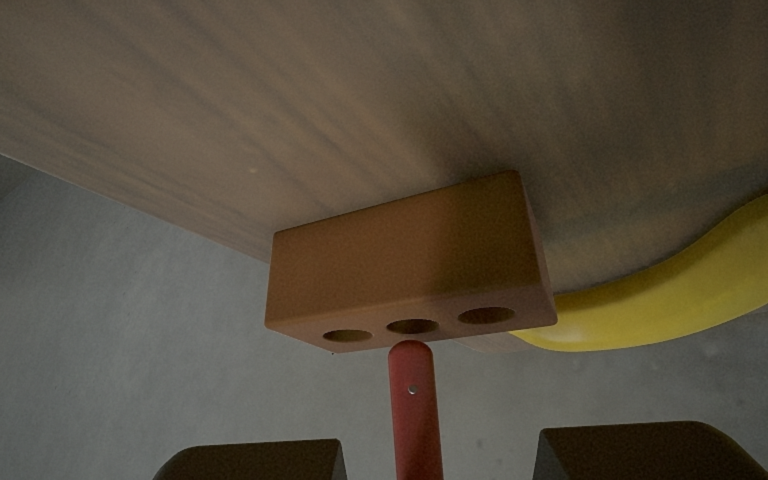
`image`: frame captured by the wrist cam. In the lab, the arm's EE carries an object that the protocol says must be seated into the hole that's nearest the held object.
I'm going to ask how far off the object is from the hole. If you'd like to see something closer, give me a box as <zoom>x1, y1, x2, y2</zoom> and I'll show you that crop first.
<zoom>320, 230, 570, 480</zoom>
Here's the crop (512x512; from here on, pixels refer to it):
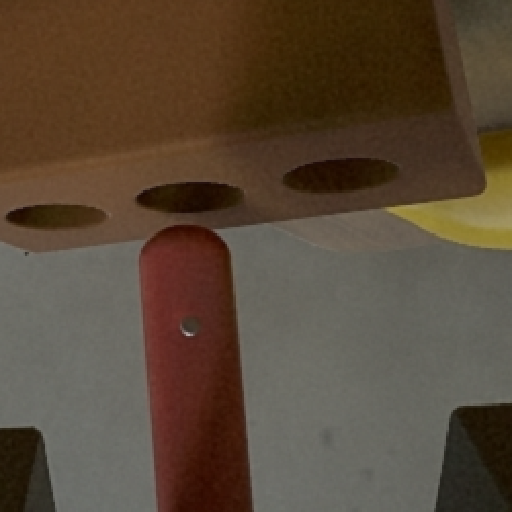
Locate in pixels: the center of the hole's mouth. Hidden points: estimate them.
(190, 197)
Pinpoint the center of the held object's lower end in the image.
(182, 228)
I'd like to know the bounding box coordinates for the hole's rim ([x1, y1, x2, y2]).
[136, 182, 244, 212]
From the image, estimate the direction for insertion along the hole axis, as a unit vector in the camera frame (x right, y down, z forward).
[-0.04, -0.89, 0.45]
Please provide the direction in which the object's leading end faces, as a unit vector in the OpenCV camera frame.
[-0.05, -0.88, 0.47]
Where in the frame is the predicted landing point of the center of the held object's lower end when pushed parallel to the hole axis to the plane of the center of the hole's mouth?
(180, 200)
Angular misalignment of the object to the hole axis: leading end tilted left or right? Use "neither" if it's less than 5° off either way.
neither
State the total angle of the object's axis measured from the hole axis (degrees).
2°
